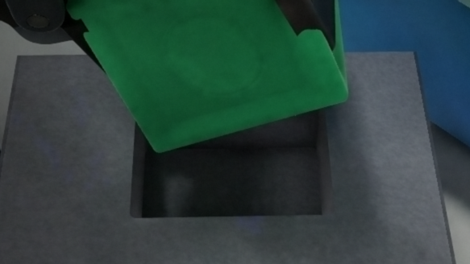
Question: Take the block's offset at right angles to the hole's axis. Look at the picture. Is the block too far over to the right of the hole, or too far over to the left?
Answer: right
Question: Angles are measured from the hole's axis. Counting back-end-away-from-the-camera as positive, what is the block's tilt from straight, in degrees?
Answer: 2 degrees
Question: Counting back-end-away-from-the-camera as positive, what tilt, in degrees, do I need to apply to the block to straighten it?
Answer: -2 degrees
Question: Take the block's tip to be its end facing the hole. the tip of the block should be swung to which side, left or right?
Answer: left
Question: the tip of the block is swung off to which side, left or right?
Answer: right
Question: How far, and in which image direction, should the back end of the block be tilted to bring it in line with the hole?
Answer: 21° to the right
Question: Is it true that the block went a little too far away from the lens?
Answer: Yes
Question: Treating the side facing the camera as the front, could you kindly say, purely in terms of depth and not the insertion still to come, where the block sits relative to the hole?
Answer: Behind it
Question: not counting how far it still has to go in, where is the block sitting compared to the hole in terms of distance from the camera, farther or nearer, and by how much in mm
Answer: farther, 11.9 mm
